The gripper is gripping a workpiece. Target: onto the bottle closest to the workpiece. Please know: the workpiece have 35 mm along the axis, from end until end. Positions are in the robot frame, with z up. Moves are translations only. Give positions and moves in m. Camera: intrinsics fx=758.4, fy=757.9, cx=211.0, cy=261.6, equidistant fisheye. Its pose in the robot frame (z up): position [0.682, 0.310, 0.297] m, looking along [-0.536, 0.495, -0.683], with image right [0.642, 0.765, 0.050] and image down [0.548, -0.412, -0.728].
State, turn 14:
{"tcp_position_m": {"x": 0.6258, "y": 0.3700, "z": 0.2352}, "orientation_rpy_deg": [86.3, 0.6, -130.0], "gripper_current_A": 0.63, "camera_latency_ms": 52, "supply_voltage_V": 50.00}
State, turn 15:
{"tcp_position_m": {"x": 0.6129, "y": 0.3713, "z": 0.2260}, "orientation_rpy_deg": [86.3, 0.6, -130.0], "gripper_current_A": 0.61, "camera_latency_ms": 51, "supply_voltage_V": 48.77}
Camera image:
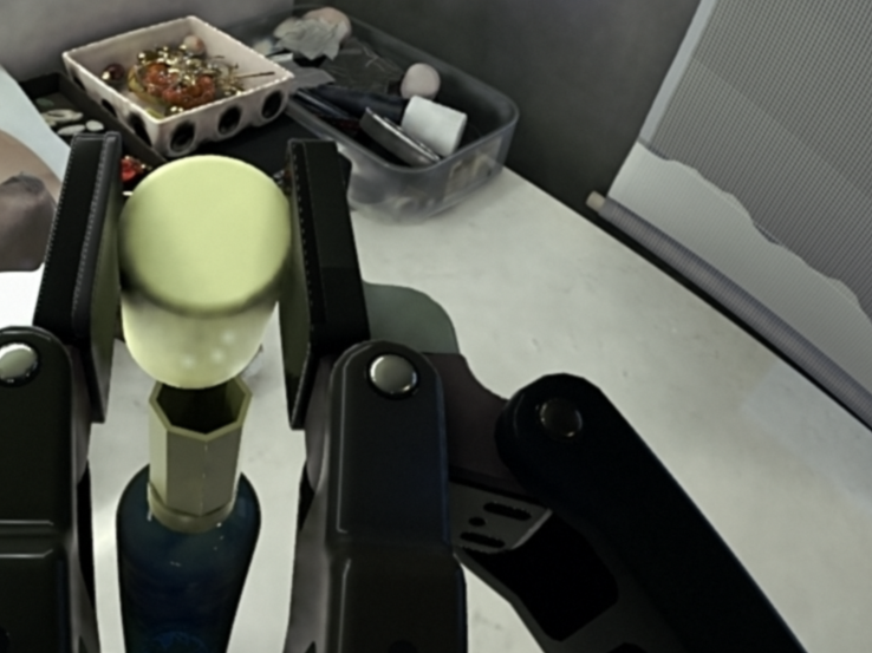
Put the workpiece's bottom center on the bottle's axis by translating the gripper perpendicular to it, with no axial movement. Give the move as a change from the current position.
{"x": 0.0013, "y": 0.0018, "z": 0.0000}
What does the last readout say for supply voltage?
48.77 V
